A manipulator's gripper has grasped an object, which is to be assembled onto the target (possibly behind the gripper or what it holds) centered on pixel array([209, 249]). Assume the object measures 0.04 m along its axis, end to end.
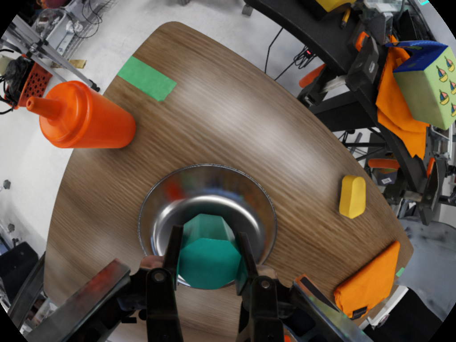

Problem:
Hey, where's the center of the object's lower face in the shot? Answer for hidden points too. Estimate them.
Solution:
[206, 236]
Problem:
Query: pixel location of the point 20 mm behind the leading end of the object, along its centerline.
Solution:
[207, 249]
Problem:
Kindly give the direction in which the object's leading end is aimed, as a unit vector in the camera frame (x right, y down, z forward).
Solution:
[-0.14, -0.10, 0.98]
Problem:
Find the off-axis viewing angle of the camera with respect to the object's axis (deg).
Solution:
26.4°
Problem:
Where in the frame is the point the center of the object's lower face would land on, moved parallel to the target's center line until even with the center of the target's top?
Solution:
[206, 234]
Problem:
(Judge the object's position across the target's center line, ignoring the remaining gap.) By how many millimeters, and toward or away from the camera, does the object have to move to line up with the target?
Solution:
13.5 mm away from the camera.
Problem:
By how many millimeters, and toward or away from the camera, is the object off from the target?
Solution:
13.5 mm toward the camera.
